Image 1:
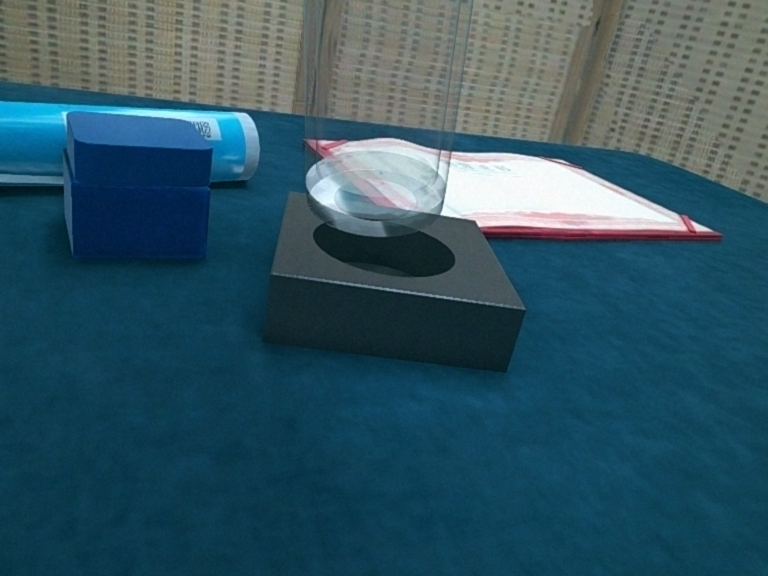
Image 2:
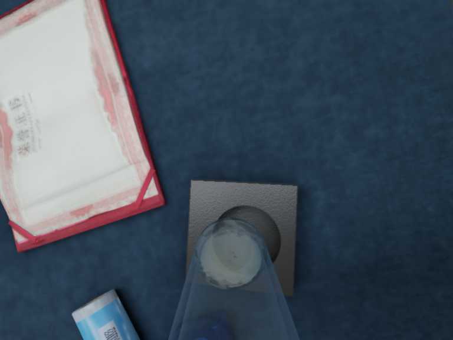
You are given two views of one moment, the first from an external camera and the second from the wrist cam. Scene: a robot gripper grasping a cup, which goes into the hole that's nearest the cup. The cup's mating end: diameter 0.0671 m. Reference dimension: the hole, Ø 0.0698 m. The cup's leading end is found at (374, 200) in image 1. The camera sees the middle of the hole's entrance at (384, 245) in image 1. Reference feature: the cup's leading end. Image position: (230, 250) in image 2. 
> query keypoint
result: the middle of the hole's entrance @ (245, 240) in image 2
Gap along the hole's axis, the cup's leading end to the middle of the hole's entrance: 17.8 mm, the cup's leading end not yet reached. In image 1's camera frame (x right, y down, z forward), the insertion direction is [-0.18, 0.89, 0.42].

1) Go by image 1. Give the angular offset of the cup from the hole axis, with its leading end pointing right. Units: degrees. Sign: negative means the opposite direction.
6

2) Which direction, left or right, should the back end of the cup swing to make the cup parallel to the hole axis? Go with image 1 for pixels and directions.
right

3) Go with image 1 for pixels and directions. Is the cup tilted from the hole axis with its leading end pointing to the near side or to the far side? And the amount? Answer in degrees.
far side, 13 deg

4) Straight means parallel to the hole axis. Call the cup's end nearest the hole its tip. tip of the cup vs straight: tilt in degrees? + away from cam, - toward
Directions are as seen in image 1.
+13°

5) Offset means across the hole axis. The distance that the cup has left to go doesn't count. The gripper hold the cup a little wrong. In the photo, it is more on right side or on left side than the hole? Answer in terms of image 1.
Left side

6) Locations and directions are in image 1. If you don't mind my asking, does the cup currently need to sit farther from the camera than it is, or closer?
closer

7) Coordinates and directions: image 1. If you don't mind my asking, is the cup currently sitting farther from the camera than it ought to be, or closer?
farther
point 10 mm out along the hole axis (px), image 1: (388, 225)
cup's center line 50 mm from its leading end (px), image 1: (381, 100)
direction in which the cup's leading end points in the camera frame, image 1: [-0.07, 0.79, 0.61]
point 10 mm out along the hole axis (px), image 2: (244, 242)
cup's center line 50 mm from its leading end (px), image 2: (231, 277)
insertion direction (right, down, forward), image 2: [0.20, 0.02, 0.98]
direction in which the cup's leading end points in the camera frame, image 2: [0.00, -0.12, 0.99]
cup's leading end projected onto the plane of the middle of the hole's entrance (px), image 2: (233, 246)
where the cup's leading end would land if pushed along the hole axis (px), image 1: (368, 234)

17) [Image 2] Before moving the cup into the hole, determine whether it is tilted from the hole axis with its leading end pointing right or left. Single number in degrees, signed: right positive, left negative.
-12

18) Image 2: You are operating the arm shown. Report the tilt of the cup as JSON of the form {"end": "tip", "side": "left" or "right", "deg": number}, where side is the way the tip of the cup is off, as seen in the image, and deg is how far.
{"end": "tip", "side": "left", "deg": 12}
